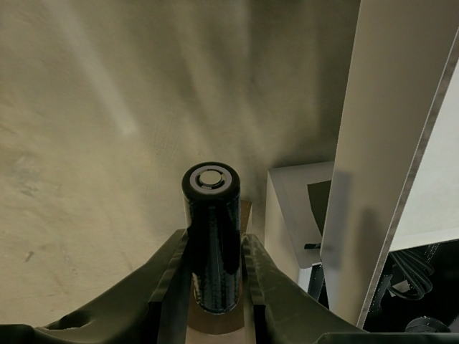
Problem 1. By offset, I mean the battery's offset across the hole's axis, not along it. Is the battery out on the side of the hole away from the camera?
No
